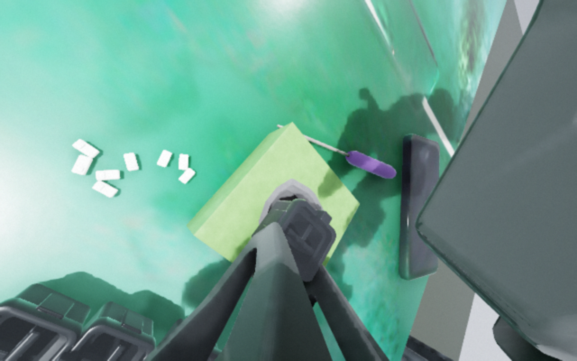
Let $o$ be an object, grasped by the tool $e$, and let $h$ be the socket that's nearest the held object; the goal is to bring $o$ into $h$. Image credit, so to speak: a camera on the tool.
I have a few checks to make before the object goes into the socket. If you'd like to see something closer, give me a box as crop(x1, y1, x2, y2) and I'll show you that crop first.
crop(190, 110, 380, 300)
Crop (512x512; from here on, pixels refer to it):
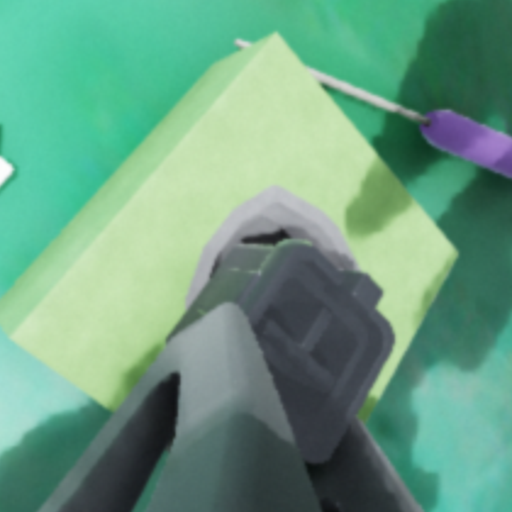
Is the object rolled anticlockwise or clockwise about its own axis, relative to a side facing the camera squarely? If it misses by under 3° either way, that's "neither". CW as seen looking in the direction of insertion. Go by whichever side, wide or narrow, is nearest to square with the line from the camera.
clockwise
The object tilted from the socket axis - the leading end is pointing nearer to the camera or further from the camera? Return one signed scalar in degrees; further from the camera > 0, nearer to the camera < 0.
0
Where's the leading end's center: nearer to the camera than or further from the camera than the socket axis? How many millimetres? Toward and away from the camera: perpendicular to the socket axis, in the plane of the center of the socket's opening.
8 mm nearer
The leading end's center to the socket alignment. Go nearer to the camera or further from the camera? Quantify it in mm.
8 mm further
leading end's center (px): [245, 330]
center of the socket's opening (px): [283, 291]
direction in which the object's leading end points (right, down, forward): [-0.52, 0.05, 0.85]
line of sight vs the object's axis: 31°
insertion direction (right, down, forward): [-0.52, 0.04, 0.85]
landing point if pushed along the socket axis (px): [240, 328]
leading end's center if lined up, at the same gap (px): [289, 292]
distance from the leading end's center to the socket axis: 13 mm
